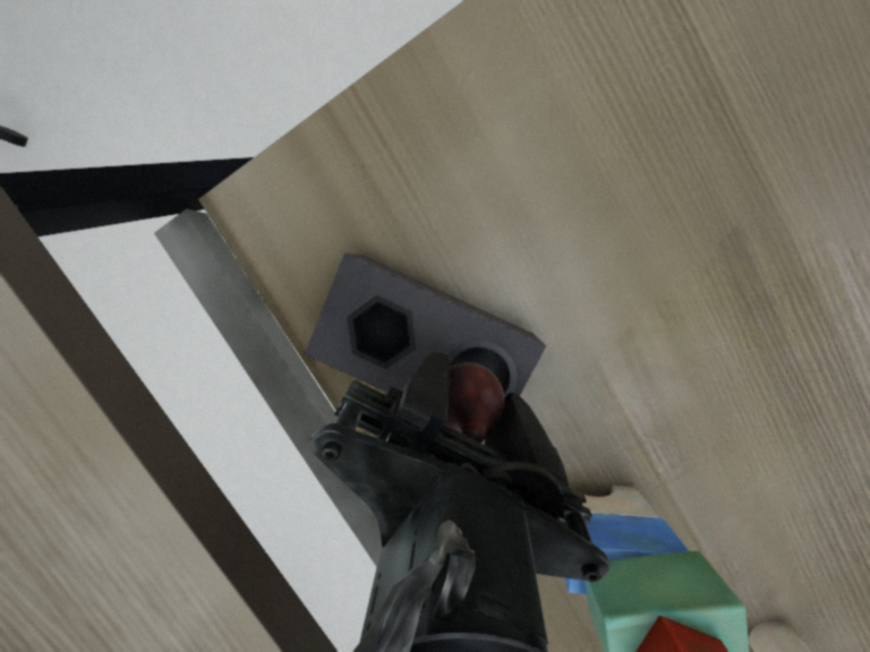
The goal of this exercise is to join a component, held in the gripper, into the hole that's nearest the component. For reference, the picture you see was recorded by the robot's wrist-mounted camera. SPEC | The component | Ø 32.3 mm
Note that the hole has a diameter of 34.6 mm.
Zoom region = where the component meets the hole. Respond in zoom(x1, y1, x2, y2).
zoom(400, 310, 570, 480)
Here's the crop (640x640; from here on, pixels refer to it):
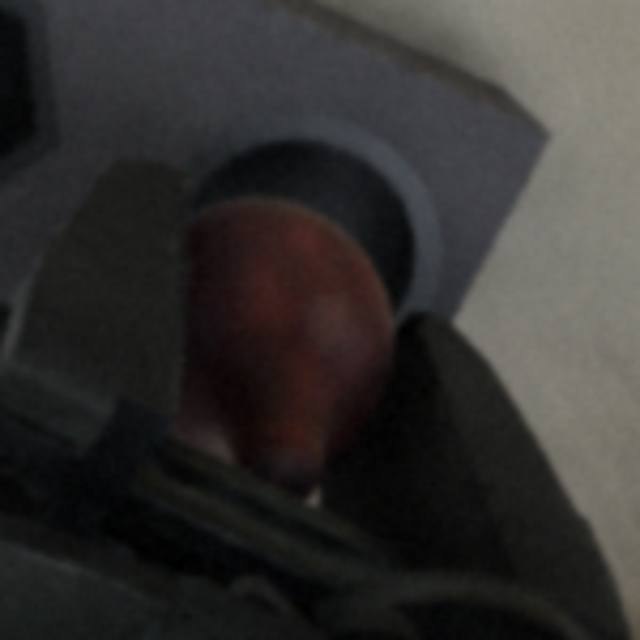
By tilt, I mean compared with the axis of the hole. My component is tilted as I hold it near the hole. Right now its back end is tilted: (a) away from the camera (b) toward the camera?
a
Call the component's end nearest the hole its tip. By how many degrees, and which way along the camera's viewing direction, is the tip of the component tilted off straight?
8° toward the camera
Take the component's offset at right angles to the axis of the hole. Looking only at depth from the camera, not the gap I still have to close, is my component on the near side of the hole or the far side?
It's on the near side.
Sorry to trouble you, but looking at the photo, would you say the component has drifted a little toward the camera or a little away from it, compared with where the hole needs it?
toward
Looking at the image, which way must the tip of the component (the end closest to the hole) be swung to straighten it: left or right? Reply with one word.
right
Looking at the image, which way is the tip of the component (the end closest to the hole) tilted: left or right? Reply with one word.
left
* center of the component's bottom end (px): (253, 297)
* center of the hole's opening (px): (296, 254)
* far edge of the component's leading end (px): (260, 395)
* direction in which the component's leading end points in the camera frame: [0.02, -0.30, 0.95]
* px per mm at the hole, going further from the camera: 6.6
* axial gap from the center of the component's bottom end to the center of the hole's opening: 23.6 mm
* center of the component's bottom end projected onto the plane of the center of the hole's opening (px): (251, 242)
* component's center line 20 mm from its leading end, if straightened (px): (254, 357)
